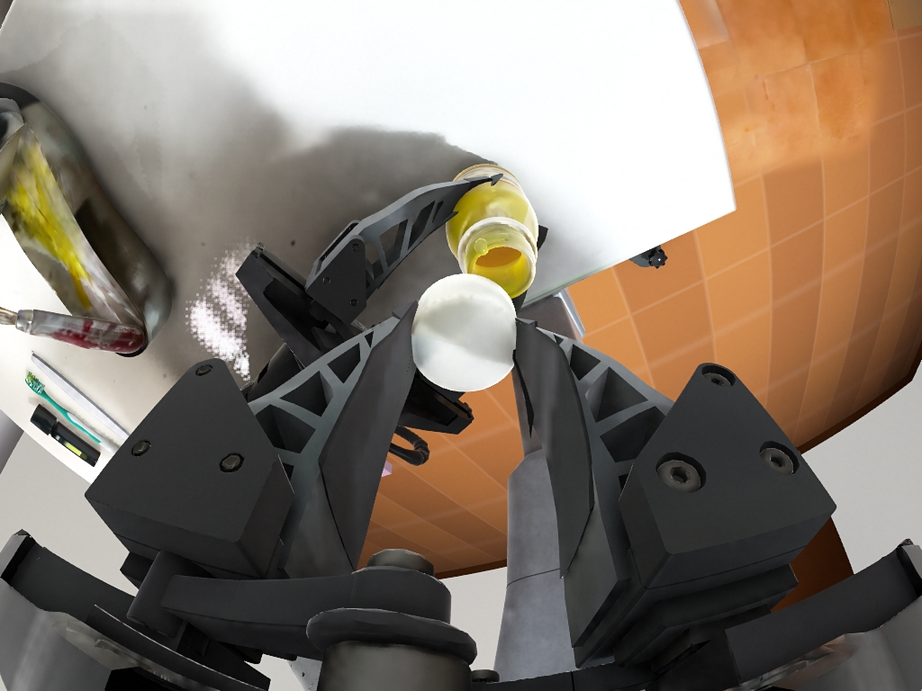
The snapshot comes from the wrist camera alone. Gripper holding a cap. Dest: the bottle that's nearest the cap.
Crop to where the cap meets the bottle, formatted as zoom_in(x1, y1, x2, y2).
zoom_in(310, 170, 560, 420)
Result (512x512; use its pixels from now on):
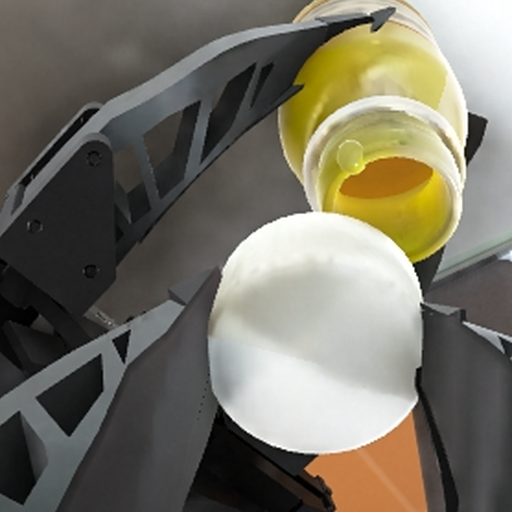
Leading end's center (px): (318, 309)
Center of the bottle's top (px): (389, 209)
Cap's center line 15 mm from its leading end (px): (317, 357)
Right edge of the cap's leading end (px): (421, 297)
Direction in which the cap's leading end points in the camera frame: [0.02, -0.48, 0.87]
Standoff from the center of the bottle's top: 29.6 mm
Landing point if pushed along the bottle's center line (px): (312, 209)
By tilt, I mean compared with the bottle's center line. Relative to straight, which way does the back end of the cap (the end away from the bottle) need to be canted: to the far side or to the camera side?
Far side
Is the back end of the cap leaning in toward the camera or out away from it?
toward
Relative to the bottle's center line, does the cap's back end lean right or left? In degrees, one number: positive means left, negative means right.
0.9
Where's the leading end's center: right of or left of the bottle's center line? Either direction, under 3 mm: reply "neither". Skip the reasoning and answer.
Left
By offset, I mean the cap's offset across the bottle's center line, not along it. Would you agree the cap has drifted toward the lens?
Yes
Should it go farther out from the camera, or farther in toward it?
Farther out from the camera, 2.1 mm.
